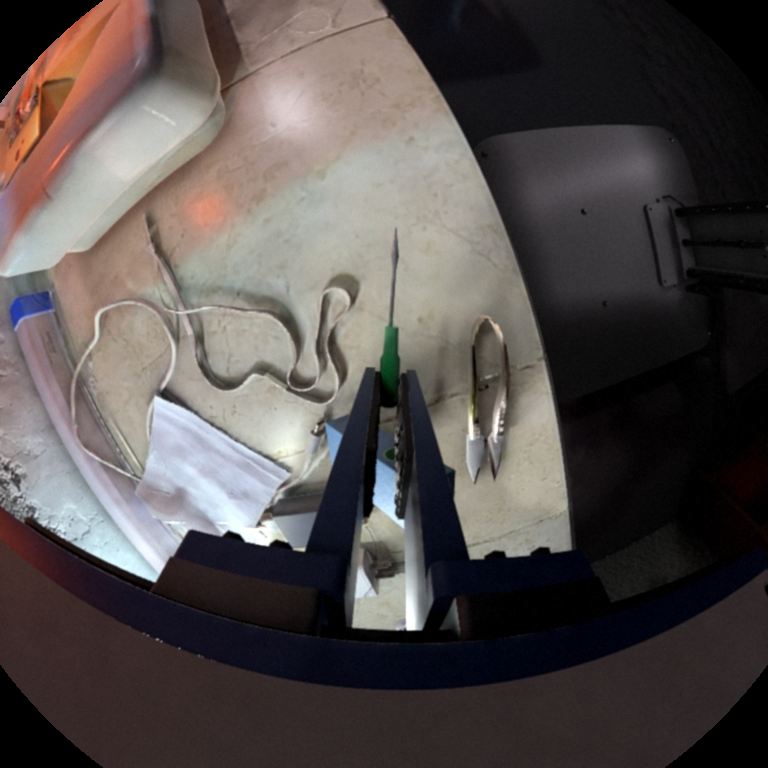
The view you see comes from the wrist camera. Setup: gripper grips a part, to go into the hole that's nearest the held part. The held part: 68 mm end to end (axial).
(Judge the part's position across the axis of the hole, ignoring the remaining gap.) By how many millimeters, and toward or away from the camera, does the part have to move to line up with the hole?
5.6 mm away from the camera.

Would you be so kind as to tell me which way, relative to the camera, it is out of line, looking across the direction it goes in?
Toward the camera

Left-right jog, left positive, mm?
-2.6 mm

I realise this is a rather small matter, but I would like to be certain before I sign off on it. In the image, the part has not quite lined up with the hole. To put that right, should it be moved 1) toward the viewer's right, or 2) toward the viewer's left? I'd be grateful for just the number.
1

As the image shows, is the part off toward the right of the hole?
No

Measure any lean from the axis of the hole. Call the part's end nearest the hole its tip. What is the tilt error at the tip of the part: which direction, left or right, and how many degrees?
Left, 7°
